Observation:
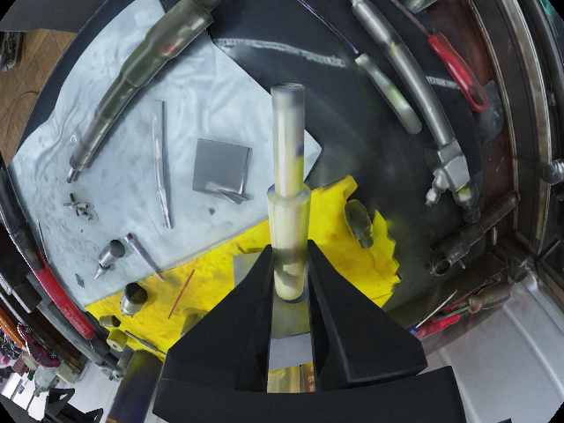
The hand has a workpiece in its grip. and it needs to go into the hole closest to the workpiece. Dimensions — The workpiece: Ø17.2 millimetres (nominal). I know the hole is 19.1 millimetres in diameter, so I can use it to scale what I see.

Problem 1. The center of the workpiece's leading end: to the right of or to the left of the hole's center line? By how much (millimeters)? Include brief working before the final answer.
Leading end at (289, 288), hole at (292, 292)
Gap along the axis ≈ 4.0 mm
Pushed straight in, it lands at (289, 292)
Its miss has a component of 3.3 px to the left
Scale that way ≈ 1.56 px/mm
Offset = 3.3 / 1.56 = 2.1 mm
=> left, 2.1 mm
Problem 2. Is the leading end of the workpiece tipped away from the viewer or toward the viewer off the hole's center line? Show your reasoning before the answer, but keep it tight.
If it were straight, the workpiece would be seen about 45° from end-on
It's seen about 28° from end-on
Its rear end leans 45 - 28 = 17° toward the viewer, so its leading end points away from the viewer
=> away
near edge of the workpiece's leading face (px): (289, 300)
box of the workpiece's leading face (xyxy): [275, 276, 303, 300]
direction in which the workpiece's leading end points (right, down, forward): [0.02, 0.73, 0.69]
